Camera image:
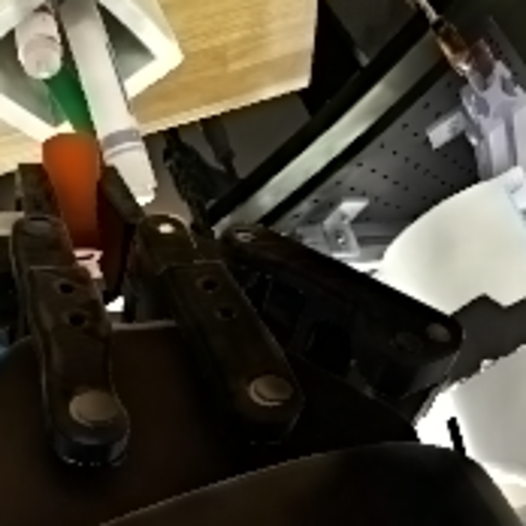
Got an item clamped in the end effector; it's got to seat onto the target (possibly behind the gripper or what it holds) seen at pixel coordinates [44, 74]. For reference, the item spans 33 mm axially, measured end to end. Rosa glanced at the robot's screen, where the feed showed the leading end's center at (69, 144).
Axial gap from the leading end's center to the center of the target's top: 26.7 mm
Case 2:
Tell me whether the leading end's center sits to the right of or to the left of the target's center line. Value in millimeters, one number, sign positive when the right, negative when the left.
2.5
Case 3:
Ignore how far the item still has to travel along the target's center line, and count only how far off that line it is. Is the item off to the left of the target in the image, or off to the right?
It's off to the right.
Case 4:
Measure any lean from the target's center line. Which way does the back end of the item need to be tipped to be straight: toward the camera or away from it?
The back end needs to be tipped toward the camera.
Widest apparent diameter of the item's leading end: 56 px
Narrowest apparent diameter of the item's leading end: 24 px
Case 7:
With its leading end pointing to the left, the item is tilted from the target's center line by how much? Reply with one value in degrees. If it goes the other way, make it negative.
-7
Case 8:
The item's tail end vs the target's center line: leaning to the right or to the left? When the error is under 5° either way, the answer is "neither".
Left
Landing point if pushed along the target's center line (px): (53, 78)
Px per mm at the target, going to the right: 3.2
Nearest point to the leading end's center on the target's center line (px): (59, 140)
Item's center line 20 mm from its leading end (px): (74, 210)
